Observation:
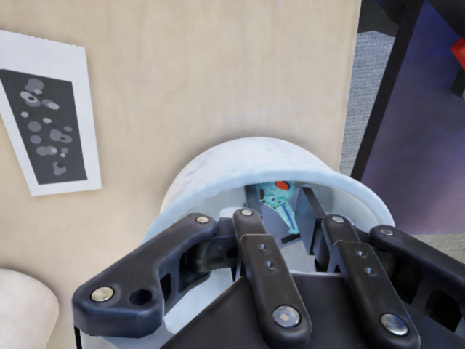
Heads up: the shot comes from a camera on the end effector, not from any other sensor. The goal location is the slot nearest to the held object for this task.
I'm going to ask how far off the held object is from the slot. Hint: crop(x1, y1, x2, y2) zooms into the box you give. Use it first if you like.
crop(220, 180, 330, 290)
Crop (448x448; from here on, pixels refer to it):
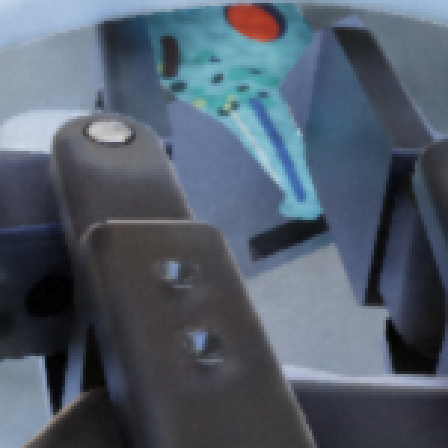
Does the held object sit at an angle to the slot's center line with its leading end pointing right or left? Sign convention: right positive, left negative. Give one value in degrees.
-6
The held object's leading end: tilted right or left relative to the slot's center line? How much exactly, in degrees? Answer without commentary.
Left, 6°
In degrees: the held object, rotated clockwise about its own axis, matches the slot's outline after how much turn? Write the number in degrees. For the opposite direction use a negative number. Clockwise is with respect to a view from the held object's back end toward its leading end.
-1
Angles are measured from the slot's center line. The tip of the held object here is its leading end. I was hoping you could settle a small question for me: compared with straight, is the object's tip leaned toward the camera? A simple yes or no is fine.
No
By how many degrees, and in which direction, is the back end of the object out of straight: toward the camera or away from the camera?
4°, toward the camera
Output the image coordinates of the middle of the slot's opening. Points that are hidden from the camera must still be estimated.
(306, 227)
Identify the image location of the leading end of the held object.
(315, 215)
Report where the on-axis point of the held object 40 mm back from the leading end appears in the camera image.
(216, 43)
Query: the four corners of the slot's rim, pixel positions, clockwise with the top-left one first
(247, 239), (362, 190), (369, 214), (251, 263)
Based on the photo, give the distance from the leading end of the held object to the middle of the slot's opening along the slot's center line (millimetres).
1.4 mm
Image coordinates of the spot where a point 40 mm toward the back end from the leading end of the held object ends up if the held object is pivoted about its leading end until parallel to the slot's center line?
(185, 51)
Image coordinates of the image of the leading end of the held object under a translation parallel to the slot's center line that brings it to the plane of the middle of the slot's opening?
(319, 220)
